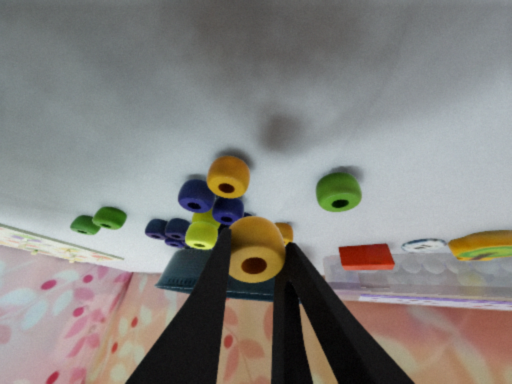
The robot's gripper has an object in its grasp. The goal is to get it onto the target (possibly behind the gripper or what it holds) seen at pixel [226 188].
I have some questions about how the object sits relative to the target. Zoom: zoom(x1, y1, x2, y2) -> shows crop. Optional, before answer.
zoom(130, 140, 310, 320)
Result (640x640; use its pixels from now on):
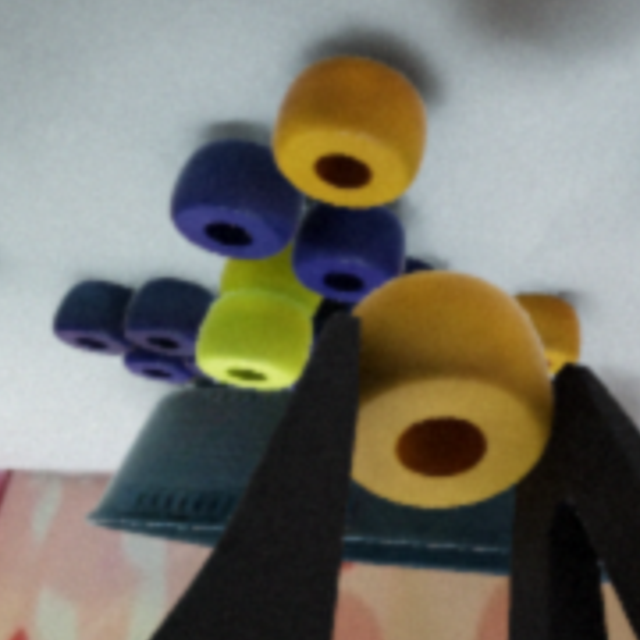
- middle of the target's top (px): [343, 172]
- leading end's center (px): [436, 335]
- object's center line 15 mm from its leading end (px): [440, 423]
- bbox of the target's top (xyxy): [273, 126, 411, 210]
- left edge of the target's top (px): [273, 160]
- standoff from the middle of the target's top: 31 mm
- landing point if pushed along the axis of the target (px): [453, 164]
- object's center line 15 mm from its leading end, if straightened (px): [425, 446]
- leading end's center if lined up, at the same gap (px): [304, 336]
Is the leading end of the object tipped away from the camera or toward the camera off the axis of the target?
away
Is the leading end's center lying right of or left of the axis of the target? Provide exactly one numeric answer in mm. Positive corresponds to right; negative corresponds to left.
19
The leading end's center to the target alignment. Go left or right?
left
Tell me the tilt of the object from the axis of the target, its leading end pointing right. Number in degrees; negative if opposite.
-3
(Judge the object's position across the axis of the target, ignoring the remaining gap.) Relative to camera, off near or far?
Near
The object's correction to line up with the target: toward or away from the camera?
Away
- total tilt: 26°
